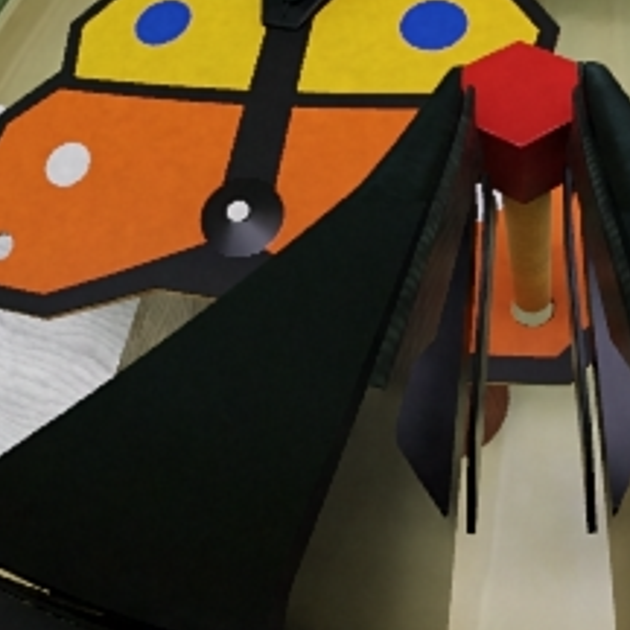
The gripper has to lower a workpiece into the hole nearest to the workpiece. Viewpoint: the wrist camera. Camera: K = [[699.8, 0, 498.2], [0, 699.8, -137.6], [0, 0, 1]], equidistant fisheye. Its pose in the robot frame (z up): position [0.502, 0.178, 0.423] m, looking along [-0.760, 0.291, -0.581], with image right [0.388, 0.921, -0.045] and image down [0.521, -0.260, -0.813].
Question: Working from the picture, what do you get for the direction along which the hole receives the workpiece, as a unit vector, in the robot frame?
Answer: [0.00, 0.00, -1.00]

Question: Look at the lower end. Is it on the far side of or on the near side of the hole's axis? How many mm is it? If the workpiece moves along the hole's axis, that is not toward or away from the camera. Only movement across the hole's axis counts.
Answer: near side, 1.6 mm

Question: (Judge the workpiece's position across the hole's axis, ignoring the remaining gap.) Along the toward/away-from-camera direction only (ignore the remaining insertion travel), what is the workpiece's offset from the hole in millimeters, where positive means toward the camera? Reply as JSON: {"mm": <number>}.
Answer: {"mm": 1.6}

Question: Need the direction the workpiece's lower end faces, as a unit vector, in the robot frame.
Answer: [0.01, 0.01, -1.00]
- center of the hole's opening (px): (532, 307)
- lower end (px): (532, 298)
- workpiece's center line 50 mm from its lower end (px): (526, 202)
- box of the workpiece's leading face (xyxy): [514, 282, 551, 315]
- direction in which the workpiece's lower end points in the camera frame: [0.06, 0.81, 0.58]
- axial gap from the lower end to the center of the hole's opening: 11.4 mm
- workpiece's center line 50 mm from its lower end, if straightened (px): (530, 202)
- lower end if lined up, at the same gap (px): (532, 292)
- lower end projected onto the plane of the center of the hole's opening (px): (533, 313)
